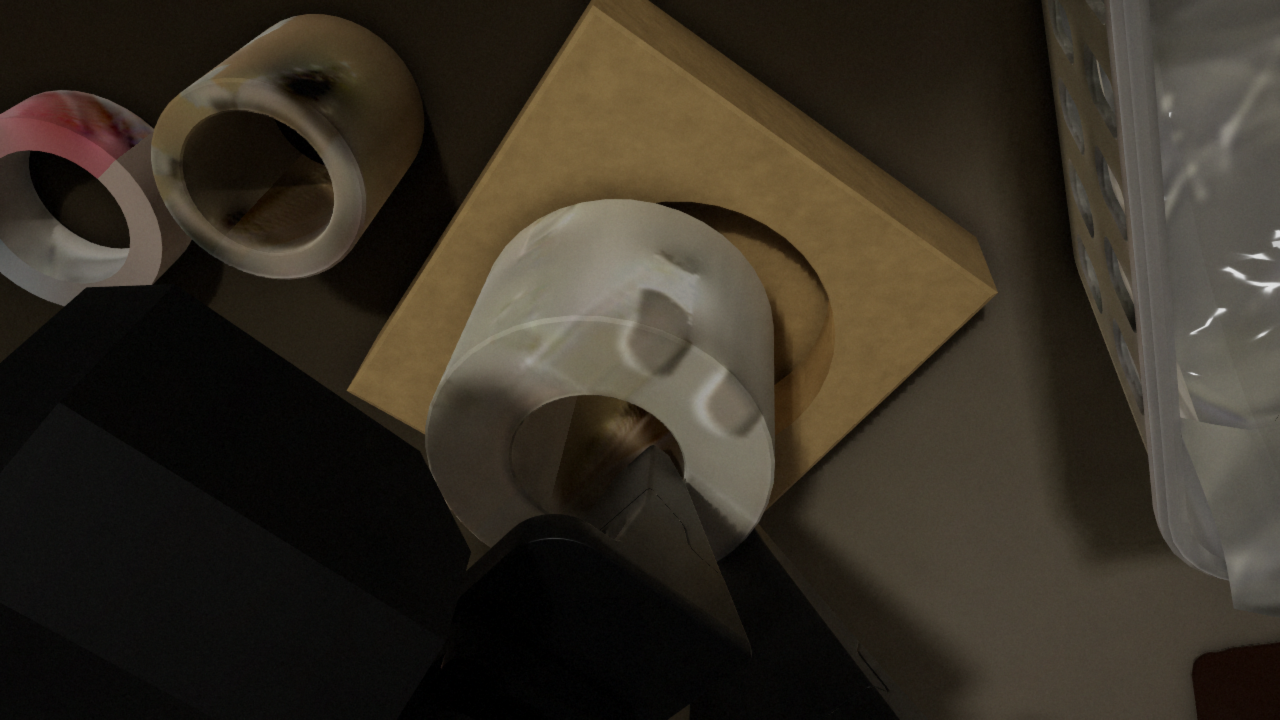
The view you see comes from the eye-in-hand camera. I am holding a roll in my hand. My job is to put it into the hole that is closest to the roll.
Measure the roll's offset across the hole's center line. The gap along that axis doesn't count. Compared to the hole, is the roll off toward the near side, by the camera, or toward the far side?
Toward the near side, 4.4 mm.

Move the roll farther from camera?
Yes

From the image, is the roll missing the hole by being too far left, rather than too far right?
Yes

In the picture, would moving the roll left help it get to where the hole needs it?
No
